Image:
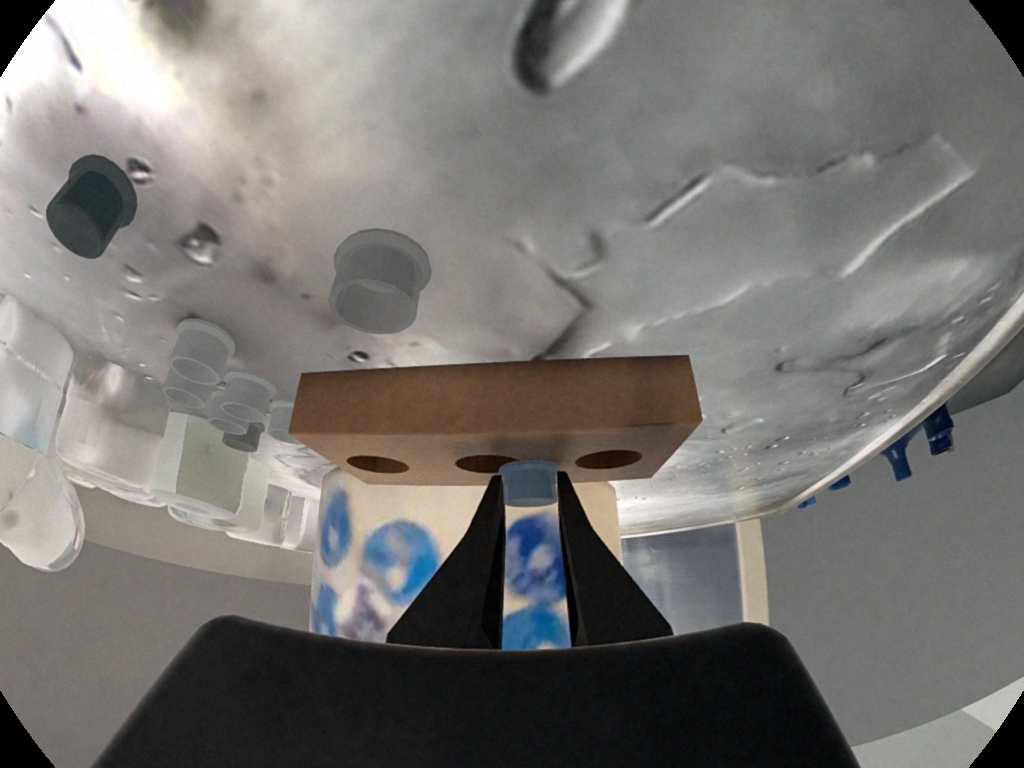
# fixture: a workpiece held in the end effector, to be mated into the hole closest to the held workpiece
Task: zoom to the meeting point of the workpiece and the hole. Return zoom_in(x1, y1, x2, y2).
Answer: zoom_in(410, 340, 670, 600)
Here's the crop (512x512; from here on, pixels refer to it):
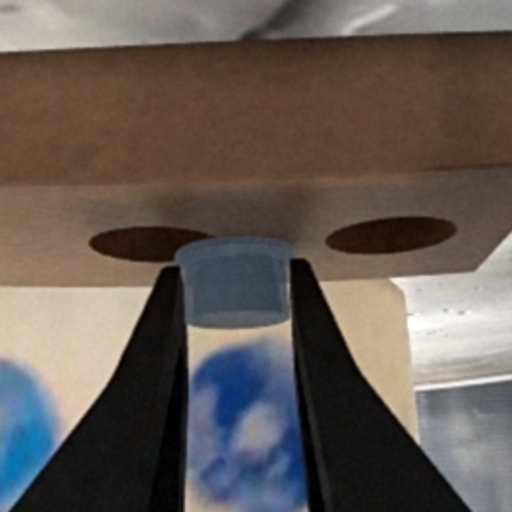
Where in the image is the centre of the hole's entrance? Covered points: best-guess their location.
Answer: x=155, y=246
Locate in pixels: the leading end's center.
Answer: x=235, y=253
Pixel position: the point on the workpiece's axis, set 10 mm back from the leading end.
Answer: x=236, y=304
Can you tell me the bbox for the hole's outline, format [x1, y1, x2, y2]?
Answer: [88, 226, 223, 263]
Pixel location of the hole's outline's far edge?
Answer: x=158, y=263
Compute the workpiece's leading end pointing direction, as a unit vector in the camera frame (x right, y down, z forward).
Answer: [-0.02, -0.89, 0.46]
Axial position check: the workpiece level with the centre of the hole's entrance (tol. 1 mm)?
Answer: Yes
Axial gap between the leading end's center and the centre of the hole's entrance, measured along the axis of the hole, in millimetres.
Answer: 0.9 mm
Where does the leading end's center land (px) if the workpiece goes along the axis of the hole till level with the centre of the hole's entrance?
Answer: x=234, y=248
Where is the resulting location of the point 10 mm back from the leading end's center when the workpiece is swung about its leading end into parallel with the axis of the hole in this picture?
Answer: x=235, y=304
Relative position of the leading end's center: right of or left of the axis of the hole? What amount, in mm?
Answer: Right, 14.8 mm
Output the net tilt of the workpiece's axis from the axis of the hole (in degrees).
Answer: 1°
